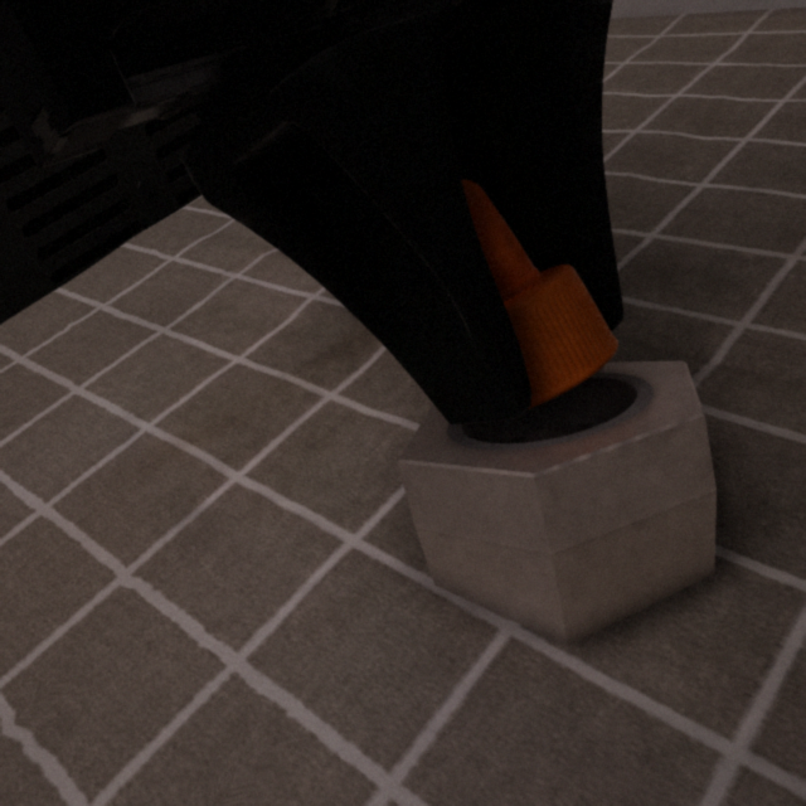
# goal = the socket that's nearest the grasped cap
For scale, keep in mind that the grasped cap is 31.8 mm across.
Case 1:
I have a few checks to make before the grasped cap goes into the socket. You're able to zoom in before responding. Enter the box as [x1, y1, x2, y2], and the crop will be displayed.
[350, 160, 740, 550]
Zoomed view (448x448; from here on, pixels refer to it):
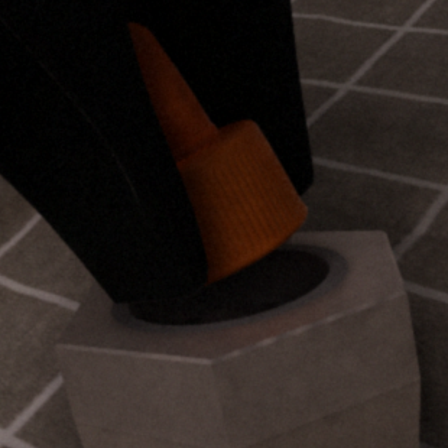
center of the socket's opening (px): (225, 284)
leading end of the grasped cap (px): (230, 249)
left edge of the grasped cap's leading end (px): (155, 287)
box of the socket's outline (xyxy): [127, 249, 329, 325]
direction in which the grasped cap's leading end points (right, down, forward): [0.50, 0.85, 0.19]
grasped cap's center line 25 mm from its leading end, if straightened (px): (202, 119)
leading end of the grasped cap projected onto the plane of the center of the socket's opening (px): (236, 277)
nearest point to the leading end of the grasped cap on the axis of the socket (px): (219, 256)

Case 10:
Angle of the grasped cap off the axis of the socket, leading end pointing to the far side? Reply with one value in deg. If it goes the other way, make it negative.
-1

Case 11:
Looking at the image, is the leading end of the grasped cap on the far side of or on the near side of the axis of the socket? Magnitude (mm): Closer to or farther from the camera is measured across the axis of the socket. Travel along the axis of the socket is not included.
far side, 3 mm

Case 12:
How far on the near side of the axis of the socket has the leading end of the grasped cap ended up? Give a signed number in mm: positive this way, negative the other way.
-3

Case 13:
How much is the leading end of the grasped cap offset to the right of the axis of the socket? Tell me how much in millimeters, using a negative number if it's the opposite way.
2

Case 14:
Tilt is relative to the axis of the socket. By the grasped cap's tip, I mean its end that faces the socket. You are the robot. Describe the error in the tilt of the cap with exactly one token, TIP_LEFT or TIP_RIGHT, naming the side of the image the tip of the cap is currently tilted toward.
TIP_RIGHT
